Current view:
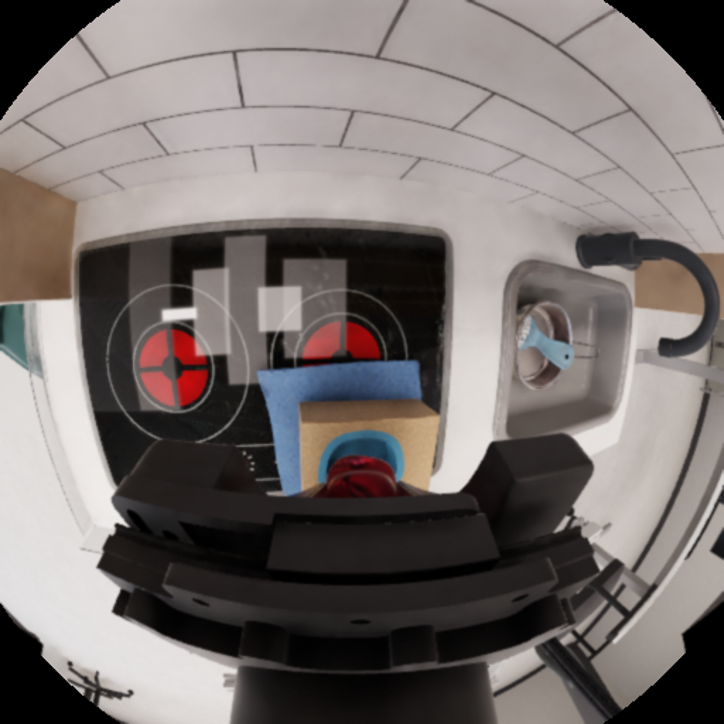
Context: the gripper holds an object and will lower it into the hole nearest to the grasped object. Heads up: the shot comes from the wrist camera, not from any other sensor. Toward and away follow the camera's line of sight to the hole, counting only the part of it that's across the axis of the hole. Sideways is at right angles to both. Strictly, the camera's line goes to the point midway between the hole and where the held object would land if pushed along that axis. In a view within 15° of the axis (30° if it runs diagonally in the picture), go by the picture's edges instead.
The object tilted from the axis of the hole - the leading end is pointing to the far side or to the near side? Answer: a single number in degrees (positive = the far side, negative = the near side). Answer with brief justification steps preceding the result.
Leading end at (360, 479)
10 mm back along its center line: (360, 490)
If it were straight, that would be at (364, 489)
The difference has a component of 0.2 px to the far side
At about 1.4 px/mm, that's 0.2 / 1.4 = 0.1 mm
Its rear end leans asin(0.1 / 10) = 1° that way, so its leading end points to the near side
Answer: -1

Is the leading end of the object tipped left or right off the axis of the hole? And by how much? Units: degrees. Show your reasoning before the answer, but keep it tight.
Leading end at (360, 479)
10 mm back along its center line: (360, 490)
If it were straight, that would be at (364, 489)
The difference has a component of 4.5 px left
At about 1.81 px/mm, that's 4.5 / 1.81 = 2.5 mm
Its rear end leans asin(2.5 / 10) = 14° that way, so its leading end points right
Answer: 14° right

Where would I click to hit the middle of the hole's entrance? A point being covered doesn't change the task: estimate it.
(362, 469)

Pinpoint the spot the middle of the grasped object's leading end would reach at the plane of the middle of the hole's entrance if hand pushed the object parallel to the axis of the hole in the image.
(358, 474)

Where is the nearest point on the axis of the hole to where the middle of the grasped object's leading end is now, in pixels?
(364, 474)
